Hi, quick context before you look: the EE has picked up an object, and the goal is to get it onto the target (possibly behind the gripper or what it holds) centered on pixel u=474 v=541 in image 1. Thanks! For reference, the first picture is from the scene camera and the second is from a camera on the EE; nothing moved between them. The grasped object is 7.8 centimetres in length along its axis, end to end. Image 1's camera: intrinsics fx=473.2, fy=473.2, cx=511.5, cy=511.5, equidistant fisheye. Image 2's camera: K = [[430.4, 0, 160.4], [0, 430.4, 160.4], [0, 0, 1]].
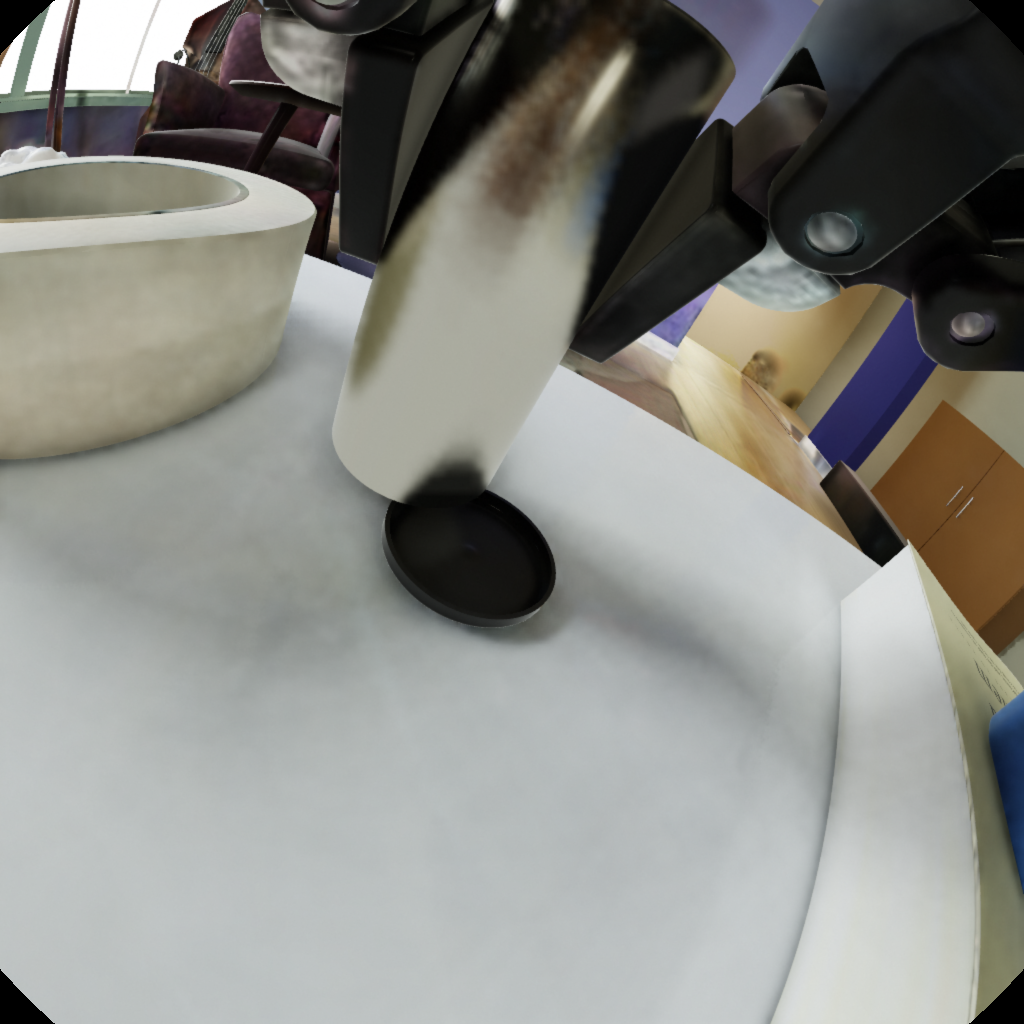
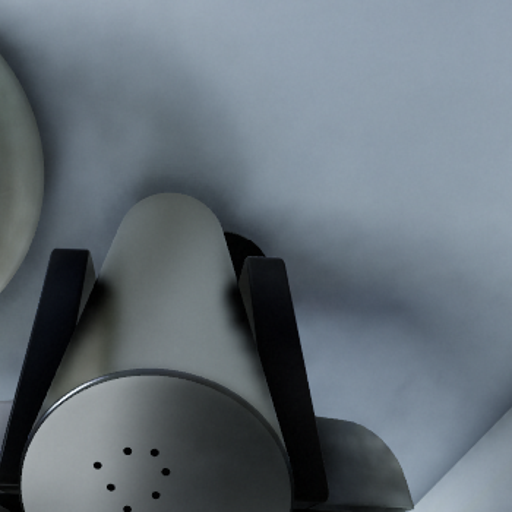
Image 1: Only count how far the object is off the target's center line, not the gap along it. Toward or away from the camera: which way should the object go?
Toward the camera

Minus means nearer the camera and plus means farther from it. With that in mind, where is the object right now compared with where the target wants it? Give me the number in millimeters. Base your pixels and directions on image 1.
+11.1 mm

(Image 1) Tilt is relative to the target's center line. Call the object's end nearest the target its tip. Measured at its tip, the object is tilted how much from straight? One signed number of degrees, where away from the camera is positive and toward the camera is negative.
+6°

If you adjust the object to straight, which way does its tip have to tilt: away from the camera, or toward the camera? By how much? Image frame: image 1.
Toward the camera, 6 degrees

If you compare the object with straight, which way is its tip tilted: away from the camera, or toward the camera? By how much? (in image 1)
Away from the camera, 6 degrees

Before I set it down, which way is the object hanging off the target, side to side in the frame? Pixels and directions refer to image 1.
Left
